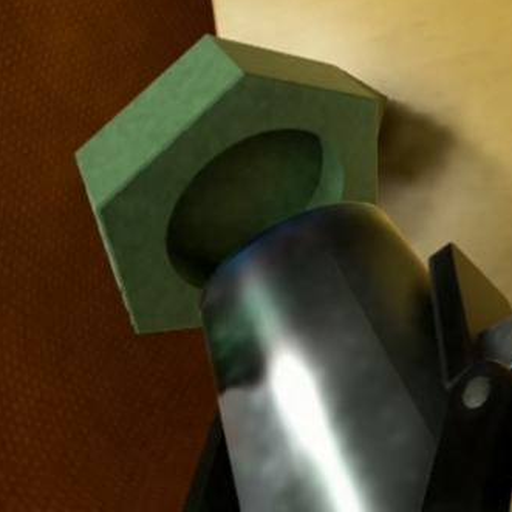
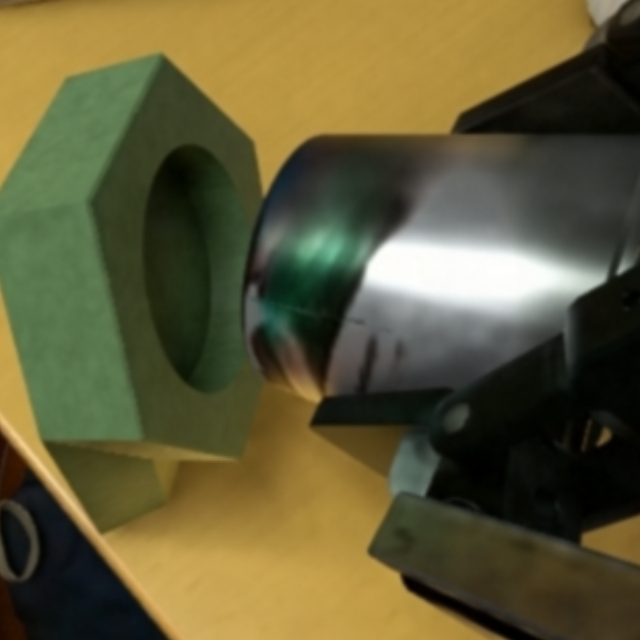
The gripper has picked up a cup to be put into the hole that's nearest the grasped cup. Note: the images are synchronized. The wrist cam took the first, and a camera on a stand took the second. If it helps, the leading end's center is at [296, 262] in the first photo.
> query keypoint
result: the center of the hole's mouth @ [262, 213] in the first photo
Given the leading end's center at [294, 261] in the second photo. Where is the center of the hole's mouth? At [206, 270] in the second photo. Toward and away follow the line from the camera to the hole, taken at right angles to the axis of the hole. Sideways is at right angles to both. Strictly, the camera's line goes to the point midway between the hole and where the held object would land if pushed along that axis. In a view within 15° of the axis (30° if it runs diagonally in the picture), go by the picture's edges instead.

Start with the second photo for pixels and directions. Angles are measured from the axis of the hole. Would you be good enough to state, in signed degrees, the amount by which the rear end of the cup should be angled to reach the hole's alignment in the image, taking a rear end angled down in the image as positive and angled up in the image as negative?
-16°

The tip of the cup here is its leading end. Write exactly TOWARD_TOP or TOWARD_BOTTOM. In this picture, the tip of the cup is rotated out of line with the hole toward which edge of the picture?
TOWARD_TOP
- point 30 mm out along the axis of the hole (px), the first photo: [314, 284]
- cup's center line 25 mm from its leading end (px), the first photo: [338, 353]
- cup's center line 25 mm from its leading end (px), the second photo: [410, 284]
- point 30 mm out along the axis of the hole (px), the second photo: [334, 256]
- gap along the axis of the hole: 21 mm
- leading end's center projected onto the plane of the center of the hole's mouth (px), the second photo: [205, 271]
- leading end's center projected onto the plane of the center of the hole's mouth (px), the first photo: [261, 214]
